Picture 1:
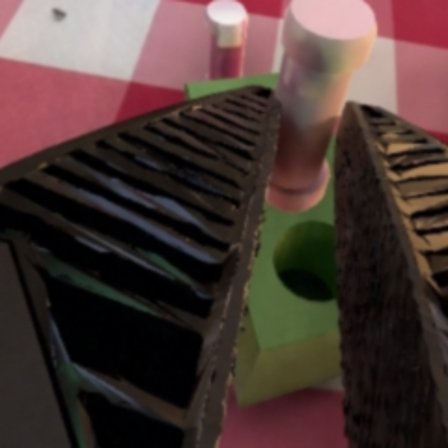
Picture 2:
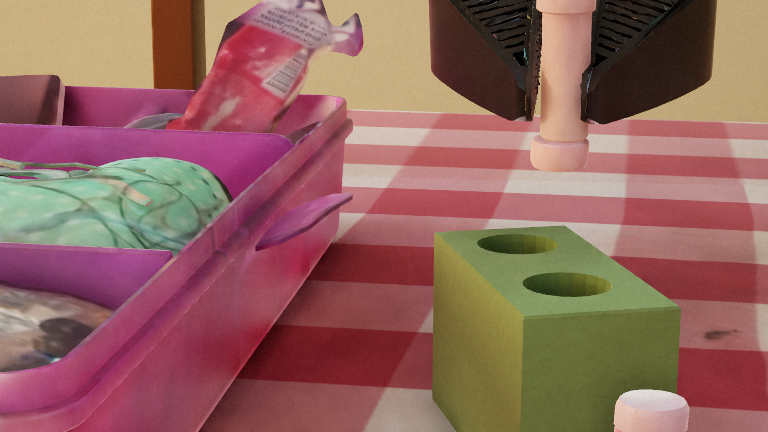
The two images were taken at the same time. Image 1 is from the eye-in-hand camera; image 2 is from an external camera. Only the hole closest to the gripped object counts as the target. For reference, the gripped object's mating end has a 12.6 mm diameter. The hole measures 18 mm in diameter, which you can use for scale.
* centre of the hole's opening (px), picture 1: [316, 259]
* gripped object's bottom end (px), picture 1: [290, 186]
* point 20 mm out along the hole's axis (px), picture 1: [338, 209]
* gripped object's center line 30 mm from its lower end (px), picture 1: [321, 64]
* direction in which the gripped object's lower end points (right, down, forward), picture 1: [-0.17, 0.67, 0.73]
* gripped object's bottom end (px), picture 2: [558, 165]
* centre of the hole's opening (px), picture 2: [517, 244]
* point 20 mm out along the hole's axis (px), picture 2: [519, 156]
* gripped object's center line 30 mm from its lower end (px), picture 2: [563, 28]
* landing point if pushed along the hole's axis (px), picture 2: [556, 250]
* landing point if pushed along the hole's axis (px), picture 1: [275, 236]

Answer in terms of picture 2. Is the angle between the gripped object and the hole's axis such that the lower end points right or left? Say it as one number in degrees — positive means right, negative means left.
0

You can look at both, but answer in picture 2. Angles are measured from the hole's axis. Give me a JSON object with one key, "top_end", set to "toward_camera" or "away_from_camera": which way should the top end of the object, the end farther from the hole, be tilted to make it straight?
{"top_end": "away_from_camera"}

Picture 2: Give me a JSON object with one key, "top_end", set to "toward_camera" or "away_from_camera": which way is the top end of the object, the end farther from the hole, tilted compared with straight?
{"top_end": "toward_camera"}

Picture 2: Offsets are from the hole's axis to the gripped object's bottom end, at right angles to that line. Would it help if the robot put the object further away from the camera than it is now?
Yes

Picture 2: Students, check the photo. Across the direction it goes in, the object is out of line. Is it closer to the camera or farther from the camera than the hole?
Closer

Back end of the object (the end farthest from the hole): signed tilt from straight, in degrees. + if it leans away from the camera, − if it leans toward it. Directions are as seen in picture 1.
3°

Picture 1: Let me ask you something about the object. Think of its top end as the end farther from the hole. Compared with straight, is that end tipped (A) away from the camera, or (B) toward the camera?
A
